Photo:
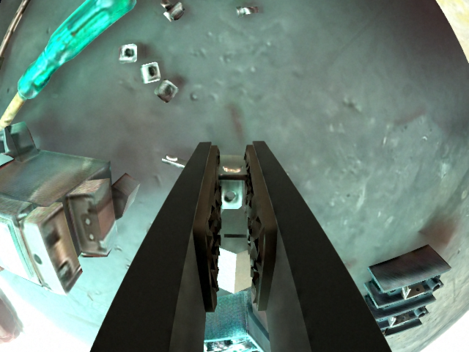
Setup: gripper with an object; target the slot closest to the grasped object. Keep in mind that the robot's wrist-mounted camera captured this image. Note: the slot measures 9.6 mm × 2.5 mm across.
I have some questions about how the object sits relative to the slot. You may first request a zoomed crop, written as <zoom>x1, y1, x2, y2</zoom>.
<zoom>180, 120, 320, 260</zoom>
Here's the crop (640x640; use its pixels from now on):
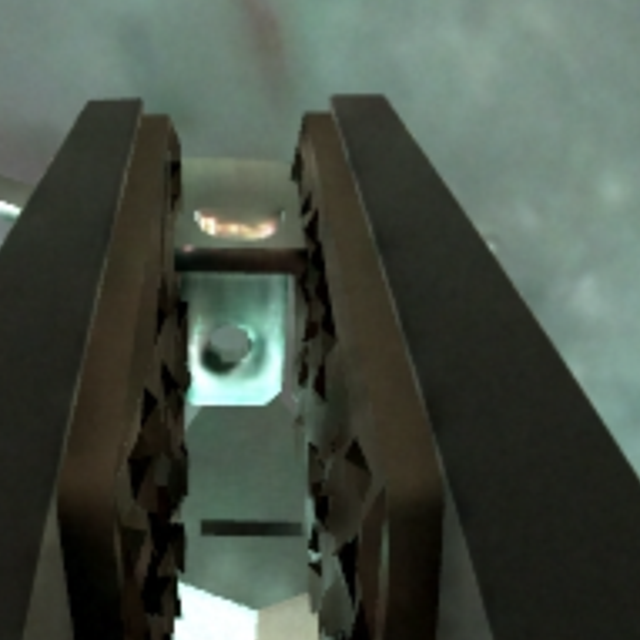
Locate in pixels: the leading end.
[228, 398]
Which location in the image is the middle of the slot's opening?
[251, 528]
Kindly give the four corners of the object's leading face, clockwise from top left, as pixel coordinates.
[176, 391], [279, 392], [280, 405], [175, 404]
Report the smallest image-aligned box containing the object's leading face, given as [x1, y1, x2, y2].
[175, 391, 280, 405]
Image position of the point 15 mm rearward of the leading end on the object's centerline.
[233, 245]
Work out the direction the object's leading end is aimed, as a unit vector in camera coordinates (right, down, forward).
[-0.04, 0.88, 0.47]
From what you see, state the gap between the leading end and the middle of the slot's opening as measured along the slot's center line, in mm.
14.0
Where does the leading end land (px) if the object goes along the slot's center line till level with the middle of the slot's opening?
[223, 529]
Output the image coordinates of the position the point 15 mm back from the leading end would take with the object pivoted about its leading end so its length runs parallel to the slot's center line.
[234, 235]
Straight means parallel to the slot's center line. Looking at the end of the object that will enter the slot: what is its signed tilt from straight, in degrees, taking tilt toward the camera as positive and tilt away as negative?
-7.6°
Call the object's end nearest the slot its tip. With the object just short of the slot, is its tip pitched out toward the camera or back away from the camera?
Back away from the camera
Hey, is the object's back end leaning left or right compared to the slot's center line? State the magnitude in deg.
0.1° left
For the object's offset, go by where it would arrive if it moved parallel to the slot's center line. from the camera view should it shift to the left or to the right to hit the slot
to the right
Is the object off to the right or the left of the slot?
It's off to the left.
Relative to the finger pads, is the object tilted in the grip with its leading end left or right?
Left
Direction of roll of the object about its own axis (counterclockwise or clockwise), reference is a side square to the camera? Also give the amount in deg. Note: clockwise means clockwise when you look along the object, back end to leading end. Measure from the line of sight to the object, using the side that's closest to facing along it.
2.3° counterclockwise
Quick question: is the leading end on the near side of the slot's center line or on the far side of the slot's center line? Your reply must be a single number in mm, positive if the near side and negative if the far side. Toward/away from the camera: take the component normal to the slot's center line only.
0.4
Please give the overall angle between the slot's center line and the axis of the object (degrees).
7.6
